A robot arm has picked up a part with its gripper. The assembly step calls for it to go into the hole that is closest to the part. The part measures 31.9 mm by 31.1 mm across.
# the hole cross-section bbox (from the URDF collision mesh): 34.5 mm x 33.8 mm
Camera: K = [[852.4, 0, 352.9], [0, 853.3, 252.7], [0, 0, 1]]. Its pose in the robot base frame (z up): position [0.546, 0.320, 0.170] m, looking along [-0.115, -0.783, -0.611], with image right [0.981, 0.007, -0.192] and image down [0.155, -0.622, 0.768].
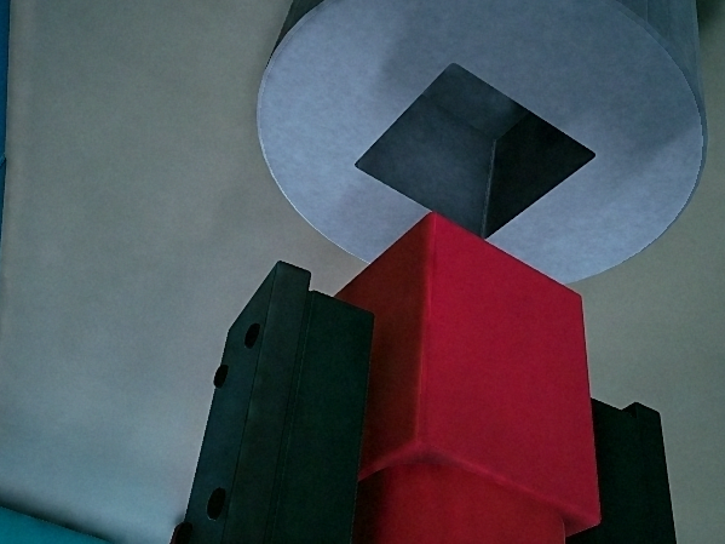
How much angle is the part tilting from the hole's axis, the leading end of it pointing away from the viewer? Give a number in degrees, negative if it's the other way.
+3

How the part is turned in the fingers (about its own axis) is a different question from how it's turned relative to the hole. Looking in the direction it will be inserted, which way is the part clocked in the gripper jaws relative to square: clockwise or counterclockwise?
Clockwise

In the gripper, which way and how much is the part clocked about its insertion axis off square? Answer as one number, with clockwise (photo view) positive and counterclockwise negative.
7°

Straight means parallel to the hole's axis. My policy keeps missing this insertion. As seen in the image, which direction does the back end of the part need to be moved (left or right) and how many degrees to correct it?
Left, 5 degrees

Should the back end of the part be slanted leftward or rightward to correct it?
It should be slanted leftward.

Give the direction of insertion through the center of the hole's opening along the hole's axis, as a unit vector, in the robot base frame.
[0.00, 0.00, -1.00]

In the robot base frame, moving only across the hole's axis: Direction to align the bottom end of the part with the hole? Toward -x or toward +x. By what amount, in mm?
+x, 0.2 mm

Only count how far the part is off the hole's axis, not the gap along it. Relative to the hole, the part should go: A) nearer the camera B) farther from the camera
B

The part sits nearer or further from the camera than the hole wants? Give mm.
Nearer, 2.5 mm.

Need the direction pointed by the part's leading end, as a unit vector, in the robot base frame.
[-0.09, -0.05, -0.99]

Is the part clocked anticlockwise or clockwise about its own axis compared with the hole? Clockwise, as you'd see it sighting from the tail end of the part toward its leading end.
clockwise
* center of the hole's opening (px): (469, 160)
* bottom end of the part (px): (446, 302)
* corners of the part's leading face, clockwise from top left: (318, 308), (431, 208), (584, 296), (459, 376)
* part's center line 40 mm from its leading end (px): (437, 532)
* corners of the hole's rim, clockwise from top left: (452, 60), (598, 154), (483, 240), (352, 165)
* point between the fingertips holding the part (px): (447, 368)
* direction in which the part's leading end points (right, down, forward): [0.11, -0.75, 0.66]
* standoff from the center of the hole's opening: 36.4 mm
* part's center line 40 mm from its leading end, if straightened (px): (410, 533)
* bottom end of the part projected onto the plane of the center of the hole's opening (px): (470, 151)
